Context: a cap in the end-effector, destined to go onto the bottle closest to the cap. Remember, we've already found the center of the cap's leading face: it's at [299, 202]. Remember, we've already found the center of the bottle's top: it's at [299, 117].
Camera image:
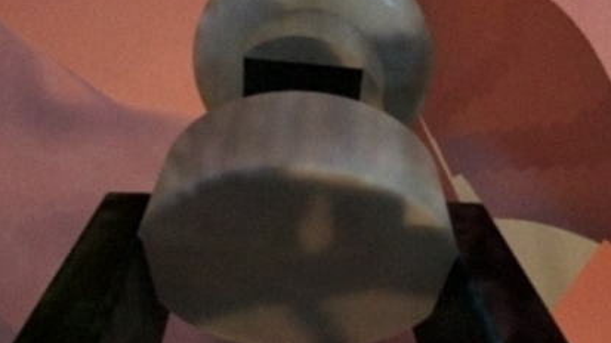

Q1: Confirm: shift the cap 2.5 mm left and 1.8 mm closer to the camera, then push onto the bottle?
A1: Not yet. Tilt the cap's rear end 5° left and 13° closer to the camera, pivoting on its leading end. Then make that move, and guide it straight on.
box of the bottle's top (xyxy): [217, 36, 384, 187]
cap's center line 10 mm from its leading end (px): [296, 263]
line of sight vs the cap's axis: 49°
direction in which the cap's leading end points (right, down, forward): [0.03, -0.64, 0.77]
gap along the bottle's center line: 23.1 mm
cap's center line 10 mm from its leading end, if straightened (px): [292, 250]
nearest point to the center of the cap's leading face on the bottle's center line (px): [284, 188]
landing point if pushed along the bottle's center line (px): [311, 128]
